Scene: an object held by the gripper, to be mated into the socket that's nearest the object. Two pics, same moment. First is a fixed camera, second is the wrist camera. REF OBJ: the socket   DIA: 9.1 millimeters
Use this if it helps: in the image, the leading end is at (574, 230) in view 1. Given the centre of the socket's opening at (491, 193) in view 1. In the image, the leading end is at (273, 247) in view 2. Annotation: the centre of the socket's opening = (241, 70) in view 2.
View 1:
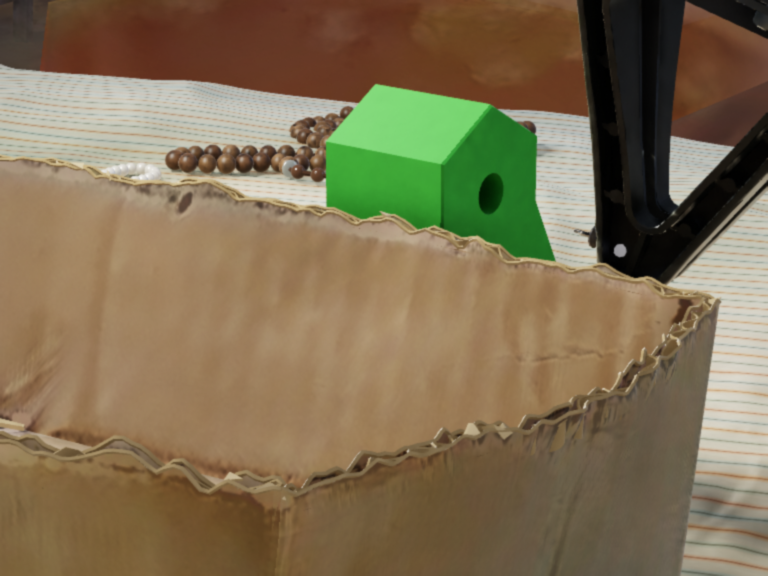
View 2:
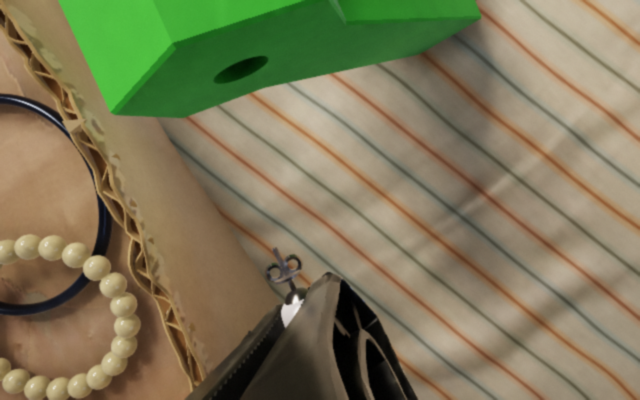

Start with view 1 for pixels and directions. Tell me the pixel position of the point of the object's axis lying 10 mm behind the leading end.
(614, 242)
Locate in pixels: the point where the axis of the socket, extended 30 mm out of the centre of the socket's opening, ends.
(607, 217)
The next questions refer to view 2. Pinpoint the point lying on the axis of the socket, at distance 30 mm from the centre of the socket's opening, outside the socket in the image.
(321, 250)
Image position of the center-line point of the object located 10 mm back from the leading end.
(299, 301)
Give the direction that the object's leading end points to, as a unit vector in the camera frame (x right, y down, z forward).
[-0.41, -0.90, -0.13]
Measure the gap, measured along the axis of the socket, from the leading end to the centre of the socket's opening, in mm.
27.0 mm
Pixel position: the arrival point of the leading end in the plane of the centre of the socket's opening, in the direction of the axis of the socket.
(204, 93)
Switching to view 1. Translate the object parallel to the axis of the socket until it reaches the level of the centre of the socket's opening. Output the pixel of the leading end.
(469, 208)
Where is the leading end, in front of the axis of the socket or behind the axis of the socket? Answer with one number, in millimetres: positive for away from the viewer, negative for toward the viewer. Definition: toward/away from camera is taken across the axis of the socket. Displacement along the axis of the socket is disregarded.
-6.7
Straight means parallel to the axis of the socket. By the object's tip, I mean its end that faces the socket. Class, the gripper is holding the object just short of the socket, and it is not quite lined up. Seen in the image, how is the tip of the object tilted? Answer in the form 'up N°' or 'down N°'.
up 4.1°
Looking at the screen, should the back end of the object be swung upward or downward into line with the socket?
upward
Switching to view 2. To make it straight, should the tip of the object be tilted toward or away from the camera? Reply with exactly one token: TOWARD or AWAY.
AWAY
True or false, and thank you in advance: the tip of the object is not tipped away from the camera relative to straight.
True
